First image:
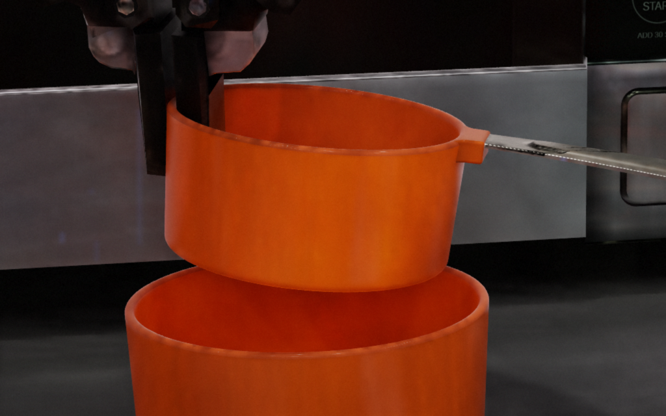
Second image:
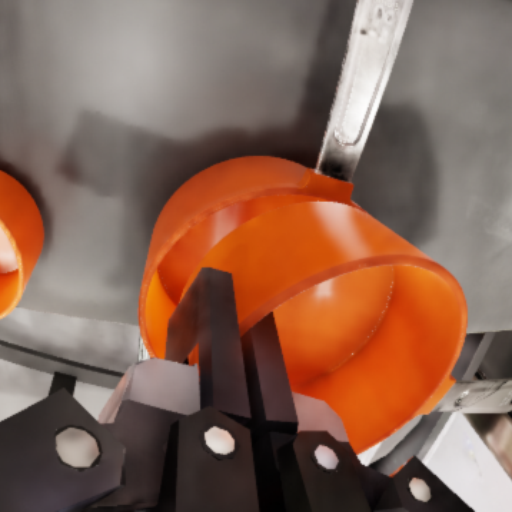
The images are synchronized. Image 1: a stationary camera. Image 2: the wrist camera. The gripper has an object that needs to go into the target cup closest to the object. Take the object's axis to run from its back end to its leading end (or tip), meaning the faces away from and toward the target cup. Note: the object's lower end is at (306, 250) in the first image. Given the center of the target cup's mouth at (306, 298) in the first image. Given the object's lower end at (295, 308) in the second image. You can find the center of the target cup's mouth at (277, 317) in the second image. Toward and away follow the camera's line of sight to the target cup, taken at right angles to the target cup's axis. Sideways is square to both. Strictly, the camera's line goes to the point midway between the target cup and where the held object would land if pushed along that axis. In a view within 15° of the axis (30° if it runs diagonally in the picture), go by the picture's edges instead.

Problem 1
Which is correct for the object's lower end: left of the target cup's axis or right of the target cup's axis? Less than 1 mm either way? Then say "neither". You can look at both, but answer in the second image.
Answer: right
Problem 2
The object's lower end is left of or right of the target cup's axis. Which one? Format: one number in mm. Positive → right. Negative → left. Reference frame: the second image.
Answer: 6
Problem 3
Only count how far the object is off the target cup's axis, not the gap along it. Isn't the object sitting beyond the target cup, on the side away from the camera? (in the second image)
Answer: No
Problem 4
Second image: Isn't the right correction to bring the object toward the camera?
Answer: No
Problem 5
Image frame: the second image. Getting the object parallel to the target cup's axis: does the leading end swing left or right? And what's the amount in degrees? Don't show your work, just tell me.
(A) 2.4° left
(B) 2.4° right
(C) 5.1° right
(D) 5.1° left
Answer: C
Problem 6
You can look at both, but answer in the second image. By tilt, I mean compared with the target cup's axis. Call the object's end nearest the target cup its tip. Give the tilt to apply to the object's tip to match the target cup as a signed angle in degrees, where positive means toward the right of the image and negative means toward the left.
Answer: +5.1°
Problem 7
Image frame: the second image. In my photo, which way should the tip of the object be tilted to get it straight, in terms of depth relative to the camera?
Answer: Away from the camera
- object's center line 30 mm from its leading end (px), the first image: (317, 132)
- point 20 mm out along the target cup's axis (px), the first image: (304, 218)
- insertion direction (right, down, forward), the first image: [0.03, 0.97, 0.24]
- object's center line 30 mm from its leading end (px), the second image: (337, 377)
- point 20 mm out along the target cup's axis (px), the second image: (291, 356)
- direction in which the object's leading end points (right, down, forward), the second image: [-0.27, -0.32, 0.91]
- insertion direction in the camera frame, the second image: [-0.16, -0.28, 0.95]
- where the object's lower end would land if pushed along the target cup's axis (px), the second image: (287, 291)
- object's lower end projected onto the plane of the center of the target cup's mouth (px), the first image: (307, 287)
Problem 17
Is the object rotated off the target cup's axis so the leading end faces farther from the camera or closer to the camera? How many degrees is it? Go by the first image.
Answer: farther, 1.0°
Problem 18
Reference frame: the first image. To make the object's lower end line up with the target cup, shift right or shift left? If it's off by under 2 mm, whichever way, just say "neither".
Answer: neither
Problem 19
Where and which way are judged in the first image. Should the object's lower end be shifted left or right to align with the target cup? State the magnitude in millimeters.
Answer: 0 mm
